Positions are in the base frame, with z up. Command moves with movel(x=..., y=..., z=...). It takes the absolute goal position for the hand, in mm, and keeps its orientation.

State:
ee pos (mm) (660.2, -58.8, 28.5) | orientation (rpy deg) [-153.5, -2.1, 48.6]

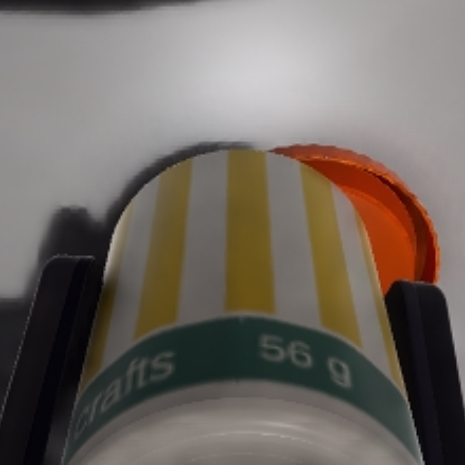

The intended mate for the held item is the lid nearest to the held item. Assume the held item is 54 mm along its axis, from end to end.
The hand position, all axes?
(660.2, -58.8, 28.5)
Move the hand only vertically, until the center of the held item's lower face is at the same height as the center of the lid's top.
movel(x=660.2, y=-58.8, z=21.3)
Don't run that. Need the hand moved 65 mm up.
movel(x=660.2, y=-58.8, z=93.5)
